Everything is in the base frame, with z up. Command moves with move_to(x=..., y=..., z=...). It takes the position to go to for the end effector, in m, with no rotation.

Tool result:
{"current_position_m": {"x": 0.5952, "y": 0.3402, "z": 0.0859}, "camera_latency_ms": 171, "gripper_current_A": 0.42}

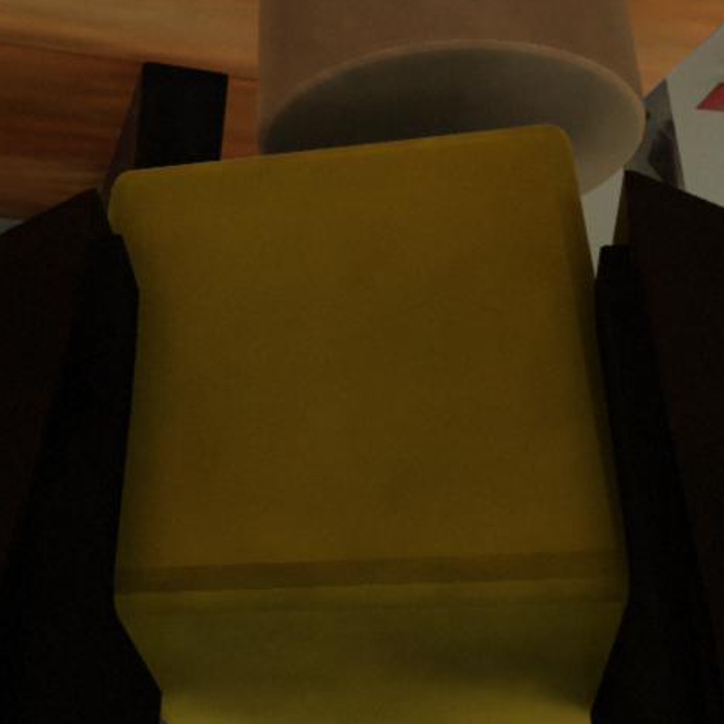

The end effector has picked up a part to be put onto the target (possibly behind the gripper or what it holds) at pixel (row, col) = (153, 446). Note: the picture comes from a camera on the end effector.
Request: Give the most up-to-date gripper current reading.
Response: 0.42 A

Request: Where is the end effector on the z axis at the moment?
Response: 0.0859 m

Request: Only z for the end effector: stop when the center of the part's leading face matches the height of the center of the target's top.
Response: move_to(x=0.5952, y=0.3402, z=0.0765)
